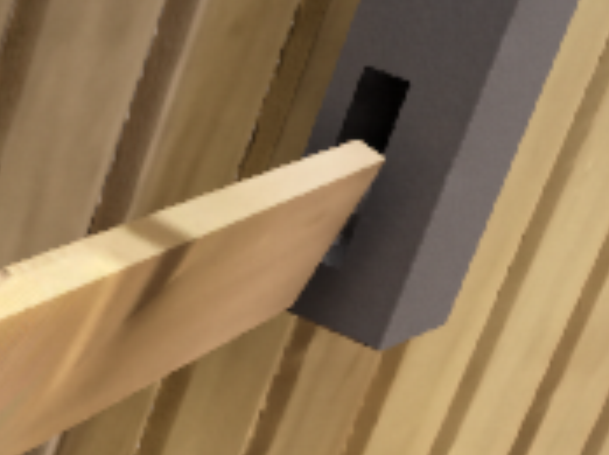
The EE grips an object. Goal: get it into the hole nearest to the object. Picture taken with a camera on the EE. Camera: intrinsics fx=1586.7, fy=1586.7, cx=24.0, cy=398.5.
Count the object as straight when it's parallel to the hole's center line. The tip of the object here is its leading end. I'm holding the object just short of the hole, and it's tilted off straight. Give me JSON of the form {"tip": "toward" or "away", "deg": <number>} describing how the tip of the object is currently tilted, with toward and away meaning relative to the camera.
{"tip": "toward", "deg": 5}

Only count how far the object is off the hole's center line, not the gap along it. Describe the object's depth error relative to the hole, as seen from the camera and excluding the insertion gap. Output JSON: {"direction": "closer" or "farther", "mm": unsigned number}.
{"direction": "farther", "mm": 4}

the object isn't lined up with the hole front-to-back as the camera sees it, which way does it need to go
forward, toward the camera

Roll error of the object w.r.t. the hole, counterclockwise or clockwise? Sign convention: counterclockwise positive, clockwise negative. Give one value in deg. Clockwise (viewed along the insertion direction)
-14

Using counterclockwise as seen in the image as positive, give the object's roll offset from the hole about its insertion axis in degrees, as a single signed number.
-14

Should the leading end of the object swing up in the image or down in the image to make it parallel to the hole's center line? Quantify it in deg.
down, 7°

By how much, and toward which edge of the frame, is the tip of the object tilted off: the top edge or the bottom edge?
7° toward the top edge

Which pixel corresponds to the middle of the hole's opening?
x=351, y=168

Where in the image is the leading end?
x=323, y=225

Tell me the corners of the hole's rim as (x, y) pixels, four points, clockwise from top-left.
x=364, y=65, x=411, y=81, x=339, y=269, x=295, y=251

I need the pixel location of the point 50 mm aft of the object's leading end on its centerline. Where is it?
x=178, y=292

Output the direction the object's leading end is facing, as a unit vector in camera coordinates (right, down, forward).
[0.55, -0.27, 0.79]

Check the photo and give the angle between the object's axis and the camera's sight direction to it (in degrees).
25°

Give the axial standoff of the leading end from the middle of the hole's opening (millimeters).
4 mm

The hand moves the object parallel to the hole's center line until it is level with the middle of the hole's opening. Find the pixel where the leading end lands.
x=331, y=223

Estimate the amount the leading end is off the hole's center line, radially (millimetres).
10 mm
